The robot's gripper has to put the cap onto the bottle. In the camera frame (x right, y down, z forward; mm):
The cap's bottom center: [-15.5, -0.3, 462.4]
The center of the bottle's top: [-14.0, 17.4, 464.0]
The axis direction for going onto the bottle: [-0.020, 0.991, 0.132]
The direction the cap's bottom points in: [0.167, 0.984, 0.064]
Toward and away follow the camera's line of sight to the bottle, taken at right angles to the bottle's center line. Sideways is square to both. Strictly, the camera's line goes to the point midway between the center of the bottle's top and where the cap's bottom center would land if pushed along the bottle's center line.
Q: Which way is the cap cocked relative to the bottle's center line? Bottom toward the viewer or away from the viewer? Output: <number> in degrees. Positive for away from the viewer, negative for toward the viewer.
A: -4.2
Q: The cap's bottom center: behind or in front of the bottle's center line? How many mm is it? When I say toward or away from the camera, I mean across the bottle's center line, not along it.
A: behind, 0.8 mm
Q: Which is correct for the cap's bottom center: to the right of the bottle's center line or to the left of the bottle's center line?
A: left
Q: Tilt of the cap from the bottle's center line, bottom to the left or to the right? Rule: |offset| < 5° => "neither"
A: right
